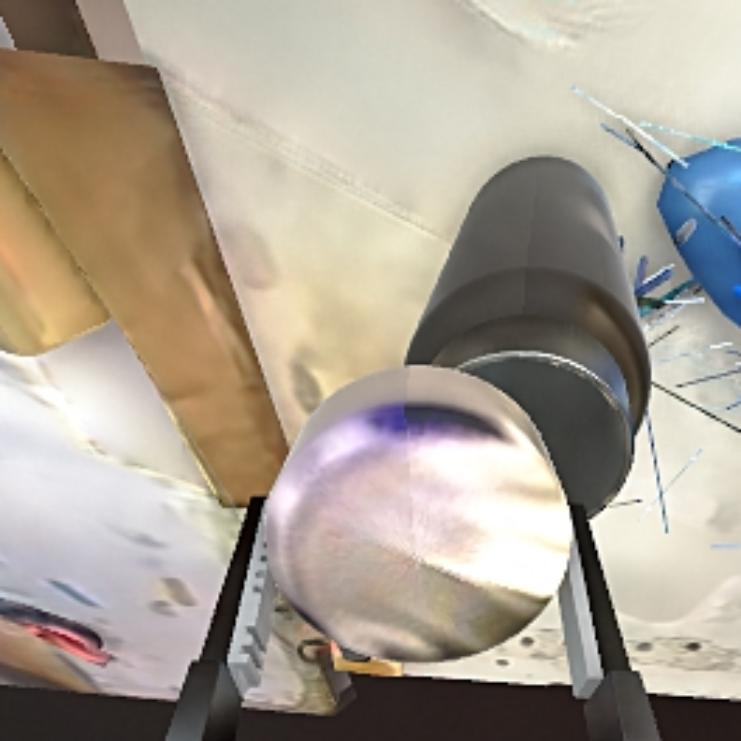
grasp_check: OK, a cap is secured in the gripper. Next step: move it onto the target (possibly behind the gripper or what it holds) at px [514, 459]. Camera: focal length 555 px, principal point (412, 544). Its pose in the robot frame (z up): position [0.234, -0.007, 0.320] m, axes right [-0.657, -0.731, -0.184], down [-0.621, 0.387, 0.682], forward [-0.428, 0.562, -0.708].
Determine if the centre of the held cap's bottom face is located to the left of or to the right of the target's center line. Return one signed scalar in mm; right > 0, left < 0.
-23
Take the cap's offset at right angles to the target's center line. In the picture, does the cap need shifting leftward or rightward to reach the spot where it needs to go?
It needs shifting rightward.
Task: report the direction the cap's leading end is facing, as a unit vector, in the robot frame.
[-0.02, 0.22, -0.98]
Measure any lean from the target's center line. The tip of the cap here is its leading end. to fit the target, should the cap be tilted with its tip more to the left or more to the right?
right
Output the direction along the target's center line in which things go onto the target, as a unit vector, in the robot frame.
[0.00, 0.00, -1.00]
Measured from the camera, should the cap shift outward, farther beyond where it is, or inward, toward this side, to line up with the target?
Inward
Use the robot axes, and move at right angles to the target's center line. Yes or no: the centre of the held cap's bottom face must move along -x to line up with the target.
Yes
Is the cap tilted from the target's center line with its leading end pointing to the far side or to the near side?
Far side
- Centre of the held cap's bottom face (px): (418, 497)
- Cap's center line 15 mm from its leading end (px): (417, 529)
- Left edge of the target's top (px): (403, 439)
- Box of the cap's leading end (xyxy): [287, 365, 551, 598]
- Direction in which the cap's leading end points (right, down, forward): [0.03, -0.57, 0.82]
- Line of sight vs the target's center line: 35°
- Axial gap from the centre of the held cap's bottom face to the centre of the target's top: 13 mm
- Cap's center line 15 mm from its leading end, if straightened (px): (407, 536)
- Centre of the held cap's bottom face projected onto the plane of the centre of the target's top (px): (427, 468)
